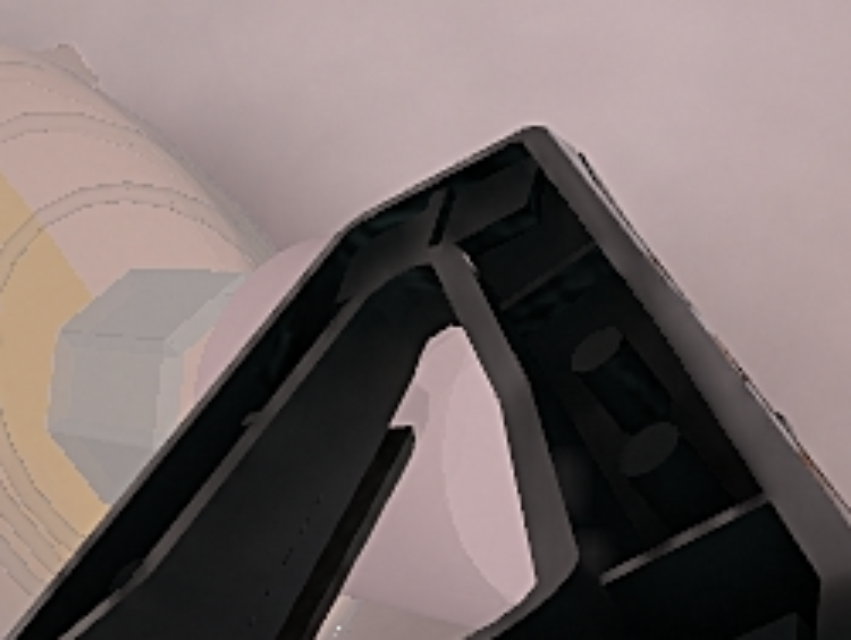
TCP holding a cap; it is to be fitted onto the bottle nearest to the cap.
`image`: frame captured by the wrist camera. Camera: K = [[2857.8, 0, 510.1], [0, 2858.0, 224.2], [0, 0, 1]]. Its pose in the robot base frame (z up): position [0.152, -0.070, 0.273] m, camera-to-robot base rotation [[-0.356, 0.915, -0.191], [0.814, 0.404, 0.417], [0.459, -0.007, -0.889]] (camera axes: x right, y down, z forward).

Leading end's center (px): (345, 410)
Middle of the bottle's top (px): (279, 405)
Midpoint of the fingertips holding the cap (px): (580, 346)
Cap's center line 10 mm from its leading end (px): (444, 423)
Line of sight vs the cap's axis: 34 degrees
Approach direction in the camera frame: [-0.46, 0.01, 0.89]
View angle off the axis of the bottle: 23 degrees
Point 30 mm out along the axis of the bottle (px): (508, 434)
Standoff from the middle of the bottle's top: 4.2 mm
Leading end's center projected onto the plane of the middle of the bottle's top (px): (317, 407)

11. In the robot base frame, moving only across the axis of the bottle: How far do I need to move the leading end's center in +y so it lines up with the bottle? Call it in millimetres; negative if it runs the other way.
-2.3

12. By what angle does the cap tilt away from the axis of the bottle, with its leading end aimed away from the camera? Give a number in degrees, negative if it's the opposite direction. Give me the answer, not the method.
-10

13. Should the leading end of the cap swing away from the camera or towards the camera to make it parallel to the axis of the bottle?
Away

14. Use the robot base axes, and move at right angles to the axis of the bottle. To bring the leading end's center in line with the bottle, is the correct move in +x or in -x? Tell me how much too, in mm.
0.8 mm +x

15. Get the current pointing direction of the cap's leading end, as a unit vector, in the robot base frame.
[0.04, -0.17, -0.98]

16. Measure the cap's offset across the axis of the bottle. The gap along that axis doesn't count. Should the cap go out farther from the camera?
No

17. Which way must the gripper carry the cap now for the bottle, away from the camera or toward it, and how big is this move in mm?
Toward the camera, 2.5 mm.

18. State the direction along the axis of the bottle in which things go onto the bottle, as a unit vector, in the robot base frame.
[0.00, 0.00, -1.00]
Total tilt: 10 degrees
